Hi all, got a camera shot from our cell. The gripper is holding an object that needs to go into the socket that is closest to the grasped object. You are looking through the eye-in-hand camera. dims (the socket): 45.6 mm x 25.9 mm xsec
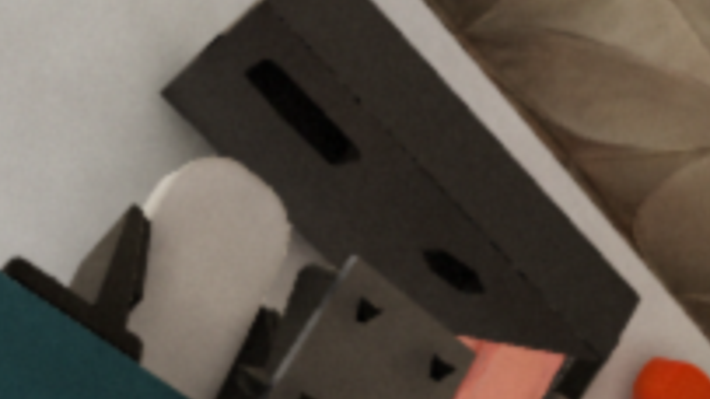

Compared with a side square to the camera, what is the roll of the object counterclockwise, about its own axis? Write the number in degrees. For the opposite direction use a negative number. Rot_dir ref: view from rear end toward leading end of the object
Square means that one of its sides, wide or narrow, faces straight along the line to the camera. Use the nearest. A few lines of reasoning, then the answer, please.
Across its leading end, its midline runs from [216, 160] to [269, 201]
Square to the camera, that would run from [213, 164] to [273, 197]
So it's rolled about 18° clockwise
=> -18
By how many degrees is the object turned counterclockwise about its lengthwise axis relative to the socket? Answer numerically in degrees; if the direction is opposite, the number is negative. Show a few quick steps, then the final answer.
Across its leading end, its midline runs from [216, 160] to [269, 201]
Matched to the socket, that would run from [216, 160] to [269, 200]
So it's rolled about 2° clockwise
=> -2
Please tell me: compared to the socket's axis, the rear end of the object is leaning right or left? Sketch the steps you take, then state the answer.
Leading end at [243, 180]
50 mm back along its center line: [164, 322]
If it were straight, that would be at [133, 306]
The difference has a component of 33.2 px right
At about 3.57 px/mm, that's 33.2 / 3.57 = 9.3 mm
Its rear end leans asin(9.3 / 50) = 11° that way, so its leading end points left
=> right
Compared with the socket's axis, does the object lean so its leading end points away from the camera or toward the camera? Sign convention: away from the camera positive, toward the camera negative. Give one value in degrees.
11
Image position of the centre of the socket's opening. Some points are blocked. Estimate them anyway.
[302, 115]
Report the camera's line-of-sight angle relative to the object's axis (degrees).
62
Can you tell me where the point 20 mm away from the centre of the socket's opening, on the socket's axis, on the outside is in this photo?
[264, 158]
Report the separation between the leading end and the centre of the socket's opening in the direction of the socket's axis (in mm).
30.5
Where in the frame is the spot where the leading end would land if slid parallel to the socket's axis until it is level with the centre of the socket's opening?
[301, 114]
